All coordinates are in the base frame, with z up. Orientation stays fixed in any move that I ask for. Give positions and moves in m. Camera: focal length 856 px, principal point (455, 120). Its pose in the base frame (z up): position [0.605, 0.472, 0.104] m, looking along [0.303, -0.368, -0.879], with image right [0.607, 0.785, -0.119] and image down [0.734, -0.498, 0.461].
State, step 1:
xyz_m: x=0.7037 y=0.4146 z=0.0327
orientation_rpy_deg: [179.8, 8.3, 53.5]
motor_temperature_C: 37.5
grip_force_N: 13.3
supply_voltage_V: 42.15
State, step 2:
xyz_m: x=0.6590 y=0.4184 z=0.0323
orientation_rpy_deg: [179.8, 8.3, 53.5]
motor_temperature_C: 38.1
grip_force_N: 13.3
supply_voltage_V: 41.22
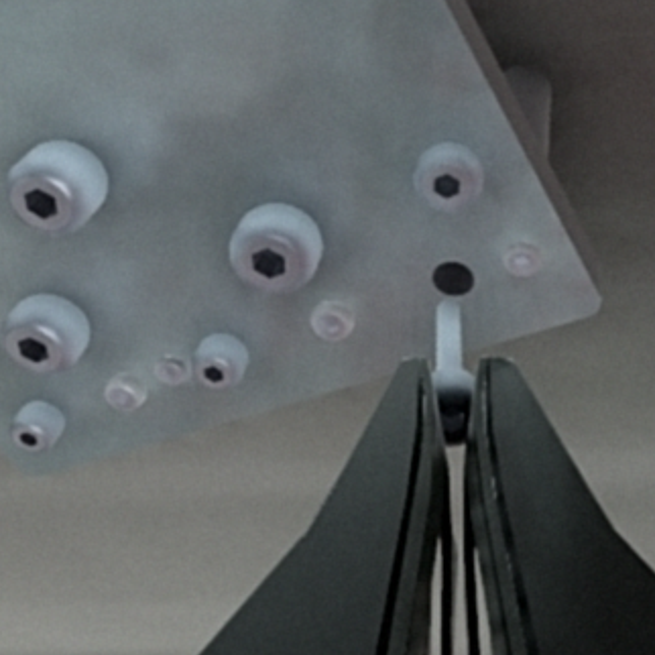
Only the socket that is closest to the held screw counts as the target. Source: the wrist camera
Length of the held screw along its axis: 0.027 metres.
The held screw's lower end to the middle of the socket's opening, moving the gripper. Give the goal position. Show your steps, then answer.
Now at x=0.6590 y=0.4184 z=0.0323
Move by x=-0.0019 y=0.0019 z=-0.0032
x: 0.6590 - 0.0019 = 0.6571
y: 0.4184 + 0.0019 = 0.4203
z: 0.0323 - 0.0032 = 0.0291
So: x=0.6571 y=0.4203 z=0.0291

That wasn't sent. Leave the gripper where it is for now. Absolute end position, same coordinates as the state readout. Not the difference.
x=0.6590 y=0.4184 z=0.0323

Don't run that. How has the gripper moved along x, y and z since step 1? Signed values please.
x=-0.0447 y=0.0038 z=-0.0004
